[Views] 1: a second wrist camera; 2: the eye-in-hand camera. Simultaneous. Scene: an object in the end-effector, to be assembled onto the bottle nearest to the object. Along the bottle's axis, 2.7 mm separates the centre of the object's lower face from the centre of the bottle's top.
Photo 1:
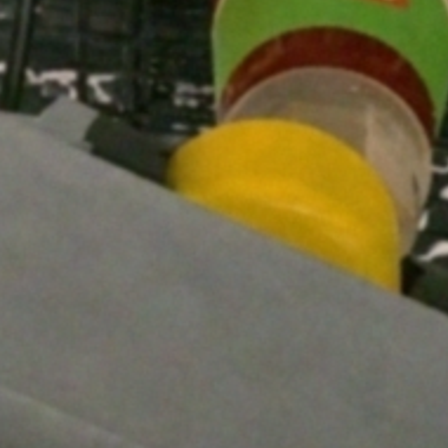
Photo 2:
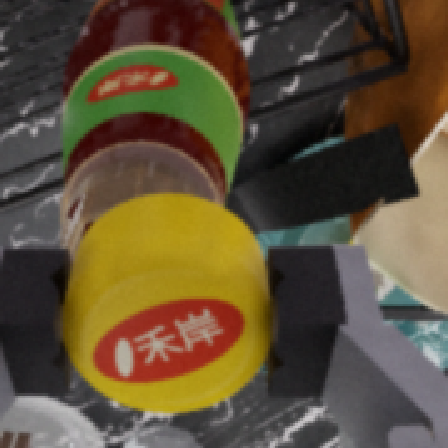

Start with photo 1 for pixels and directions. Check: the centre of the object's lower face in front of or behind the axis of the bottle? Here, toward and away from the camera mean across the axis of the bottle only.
In front
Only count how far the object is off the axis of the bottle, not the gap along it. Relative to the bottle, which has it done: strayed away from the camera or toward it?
toward
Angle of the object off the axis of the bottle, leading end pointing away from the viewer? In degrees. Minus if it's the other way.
1
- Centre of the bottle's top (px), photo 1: (314, 239)
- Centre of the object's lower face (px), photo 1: (270, 233)
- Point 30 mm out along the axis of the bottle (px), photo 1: (296, 405)
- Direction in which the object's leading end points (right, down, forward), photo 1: [0.10, -0.37, 0.93]
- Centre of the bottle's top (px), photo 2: (134, 269)
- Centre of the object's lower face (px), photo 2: (169, 277)
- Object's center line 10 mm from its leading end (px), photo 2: (168, 313)
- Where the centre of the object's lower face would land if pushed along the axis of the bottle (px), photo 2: (169, 269)
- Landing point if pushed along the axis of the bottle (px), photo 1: (272, 221)
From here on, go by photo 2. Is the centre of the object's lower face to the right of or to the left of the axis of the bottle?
Right
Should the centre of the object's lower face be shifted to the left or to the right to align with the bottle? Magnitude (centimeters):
0.57 cm left
